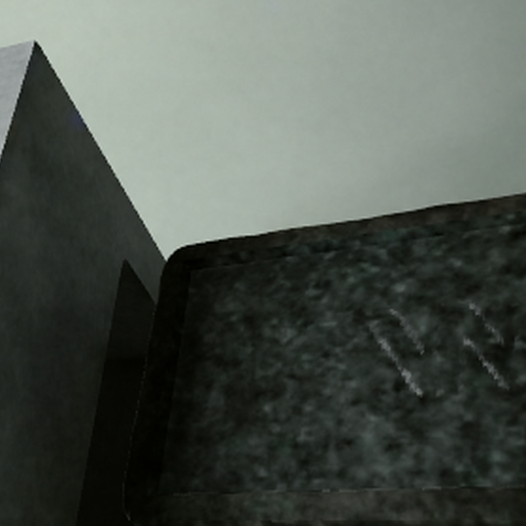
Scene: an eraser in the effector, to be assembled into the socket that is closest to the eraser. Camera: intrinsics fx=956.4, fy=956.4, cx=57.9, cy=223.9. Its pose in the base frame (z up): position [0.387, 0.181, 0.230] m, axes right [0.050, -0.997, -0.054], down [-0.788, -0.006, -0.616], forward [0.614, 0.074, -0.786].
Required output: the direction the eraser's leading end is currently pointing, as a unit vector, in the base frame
[0.12, 0.90, -0.42]

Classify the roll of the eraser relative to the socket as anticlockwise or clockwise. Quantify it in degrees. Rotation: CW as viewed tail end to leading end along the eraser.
Clockwise, 3°

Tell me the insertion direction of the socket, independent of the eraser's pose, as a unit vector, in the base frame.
[0.12, 0.92, -0.38]

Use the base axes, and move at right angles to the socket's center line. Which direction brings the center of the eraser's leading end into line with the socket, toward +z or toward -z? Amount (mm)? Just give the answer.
-z, 4.5 mm

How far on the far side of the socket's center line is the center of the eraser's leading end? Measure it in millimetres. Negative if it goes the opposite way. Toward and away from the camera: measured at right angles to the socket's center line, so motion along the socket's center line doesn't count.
-4.9

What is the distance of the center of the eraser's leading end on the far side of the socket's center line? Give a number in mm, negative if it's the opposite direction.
-4.9

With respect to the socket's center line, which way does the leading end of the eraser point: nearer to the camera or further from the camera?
Further

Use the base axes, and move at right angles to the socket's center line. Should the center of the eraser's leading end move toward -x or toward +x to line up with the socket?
+x

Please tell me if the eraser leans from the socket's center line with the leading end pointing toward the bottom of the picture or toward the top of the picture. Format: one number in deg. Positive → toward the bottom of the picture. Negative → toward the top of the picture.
1

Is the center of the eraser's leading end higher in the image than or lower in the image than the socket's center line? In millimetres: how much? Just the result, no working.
Higher, 1.1 mm

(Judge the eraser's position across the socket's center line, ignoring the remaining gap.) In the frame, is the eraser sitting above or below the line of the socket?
Above
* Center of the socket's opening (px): [139, 432]
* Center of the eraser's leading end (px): [178, 423]
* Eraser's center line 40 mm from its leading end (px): [443, 407]
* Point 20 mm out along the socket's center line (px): [256, 427]
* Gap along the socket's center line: 8.8 mm
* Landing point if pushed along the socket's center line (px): [127, 425]
